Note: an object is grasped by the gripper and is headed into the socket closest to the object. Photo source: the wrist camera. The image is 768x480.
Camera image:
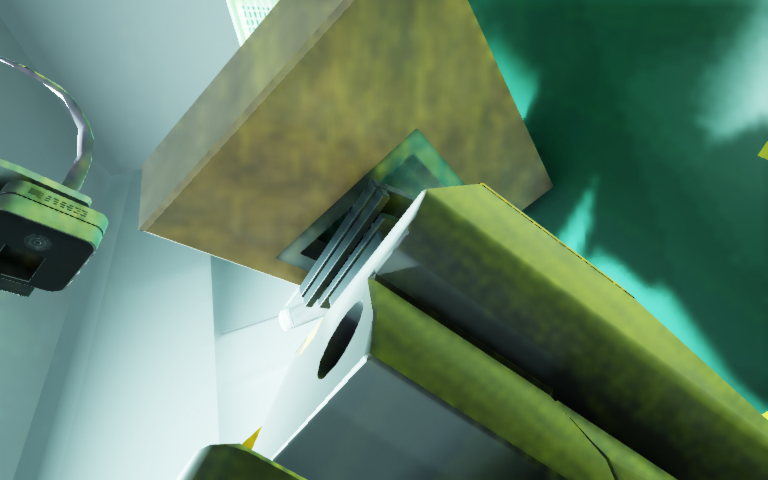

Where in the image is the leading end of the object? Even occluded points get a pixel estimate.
(391, 253)
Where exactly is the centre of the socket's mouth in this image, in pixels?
(396, 235)
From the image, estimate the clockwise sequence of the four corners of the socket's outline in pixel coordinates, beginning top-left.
(299, 253), (412, 152), (476, 220), (386, 291)
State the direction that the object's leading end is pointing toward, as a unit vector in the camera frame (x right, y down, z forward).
[-0.33, -0.65, 0.68]
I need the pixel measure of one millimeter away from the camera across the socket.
1.8
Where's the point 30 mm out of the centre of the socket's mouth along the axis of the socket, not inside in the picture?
(437, 307)
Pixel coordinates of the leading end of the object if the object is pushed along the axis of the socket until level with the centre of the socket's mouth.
(383, 238)
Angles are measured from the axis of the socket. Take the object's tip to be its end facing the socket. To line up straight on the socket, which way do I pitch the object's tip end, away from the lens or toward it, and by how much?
Toward the lens, 5°
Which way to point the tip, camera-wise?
Toward the camera.
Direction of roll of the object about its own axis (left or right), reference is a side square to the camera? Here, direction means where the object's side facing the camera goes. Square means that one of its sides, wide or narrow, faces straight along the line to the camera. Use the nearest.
Left
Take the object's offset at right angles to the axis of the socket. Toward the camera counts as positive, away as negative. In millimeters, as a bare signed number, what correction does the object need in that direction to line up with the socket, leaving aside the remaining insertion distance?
-2.2
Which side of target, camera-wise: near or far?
Near.
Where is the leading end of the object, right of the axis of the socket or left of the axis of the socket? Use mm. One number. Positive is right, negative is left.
-4.4
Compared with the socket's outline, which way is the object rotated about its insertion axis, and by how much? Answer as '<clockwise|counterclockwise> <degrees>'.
counterclockwise 16
